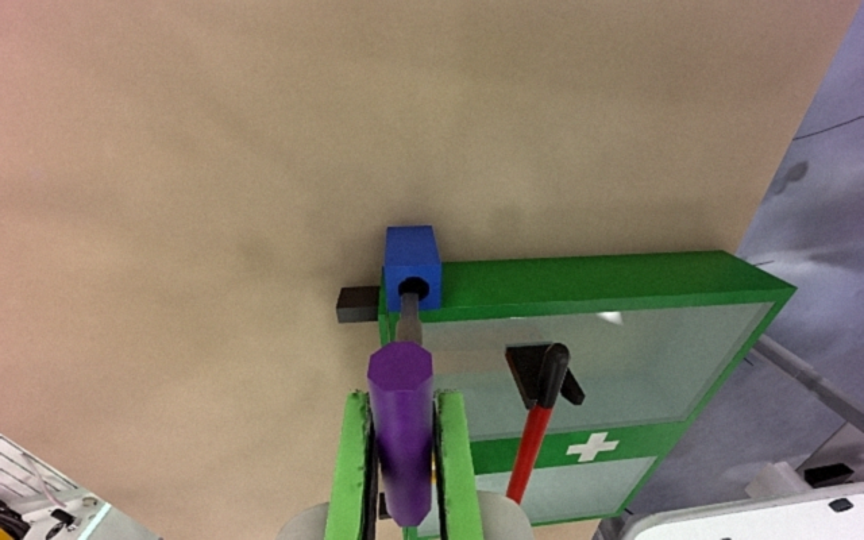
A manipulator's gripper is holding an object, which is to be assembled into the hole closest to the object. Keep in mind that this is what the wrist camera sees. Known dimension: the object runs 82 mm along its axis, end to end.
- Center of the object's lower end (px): (410, 297)
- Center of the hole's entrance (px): (413, 289)
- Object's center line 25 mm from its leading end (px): (409, 330)
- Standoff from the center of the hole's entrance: 2.4 mm
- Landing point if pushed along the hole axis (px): (410, 294)
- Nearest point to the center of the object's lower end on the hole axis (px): (413, 292)

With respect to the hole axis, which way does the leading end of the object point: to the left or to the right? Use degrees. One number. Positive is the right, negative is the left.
3

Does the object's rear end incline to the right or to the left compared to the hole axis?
Left

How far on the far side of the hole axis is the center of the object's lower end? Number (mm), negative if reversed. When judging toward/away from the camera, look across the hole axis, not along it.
2.7

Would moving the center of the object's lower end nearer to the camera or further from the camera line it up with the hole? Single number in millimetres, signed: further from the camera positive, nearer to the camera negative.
-2.7
